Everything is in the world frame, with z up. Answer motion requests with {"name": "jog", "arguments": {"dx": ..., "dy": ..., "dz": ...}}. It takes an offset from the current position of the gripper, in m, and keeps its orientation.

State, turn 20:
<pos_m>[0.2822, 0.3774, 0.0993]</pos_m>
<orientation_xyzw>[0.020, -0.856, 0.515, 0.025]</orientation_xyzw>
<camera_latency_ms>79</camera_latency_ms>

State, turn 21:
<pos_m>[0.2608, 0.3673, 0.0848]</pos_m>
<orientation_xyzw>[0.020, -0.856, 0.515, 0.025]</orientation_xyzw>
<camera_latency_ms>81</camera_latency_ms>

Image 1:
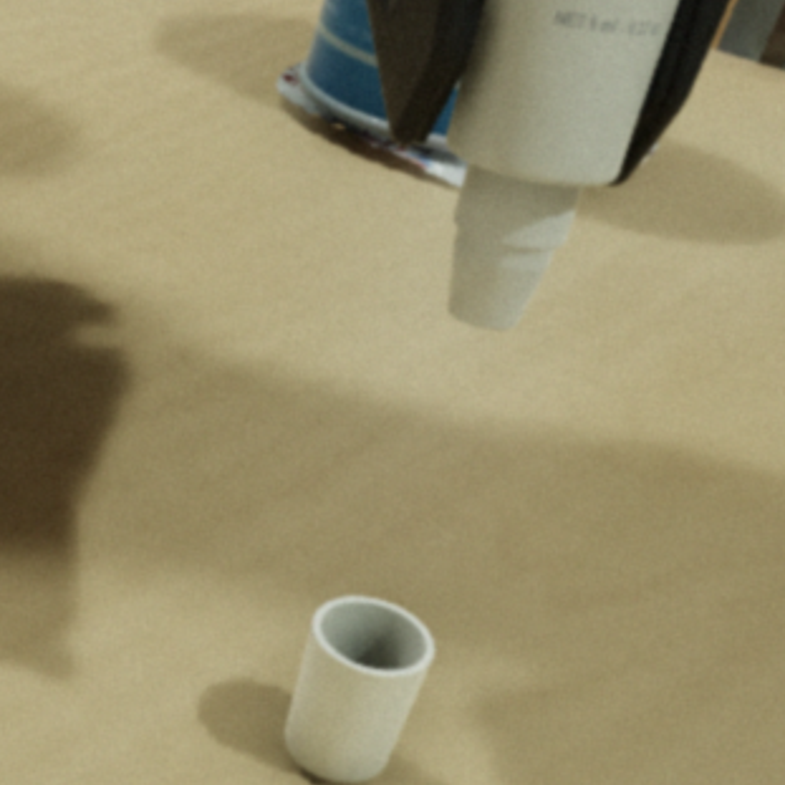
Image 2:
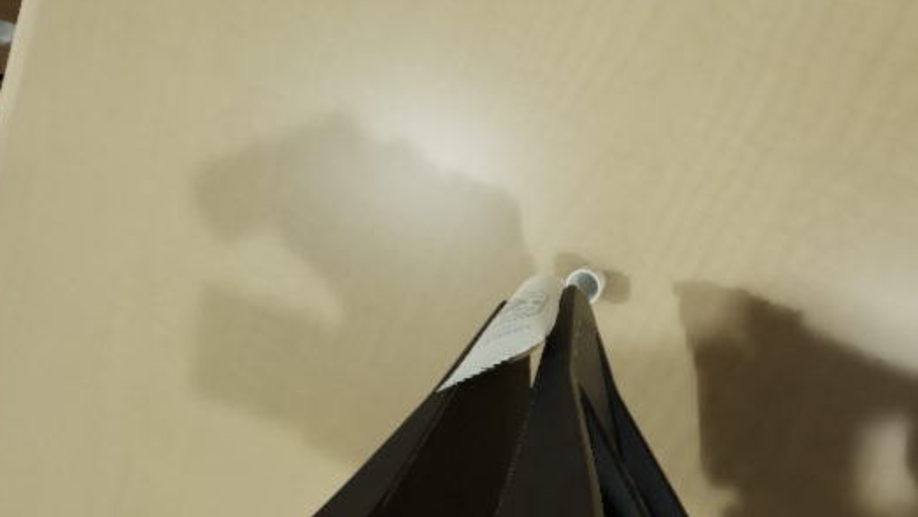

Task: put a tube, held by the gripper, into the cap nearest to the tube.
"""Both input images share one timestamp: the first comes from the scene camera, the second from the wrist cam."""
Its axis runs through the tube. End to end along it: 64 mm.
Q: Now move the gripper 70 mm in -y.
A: {"name": "jog", "arguments": {"dx": 0.0000, "dy": -0.0700, "dz": 0.0000}}
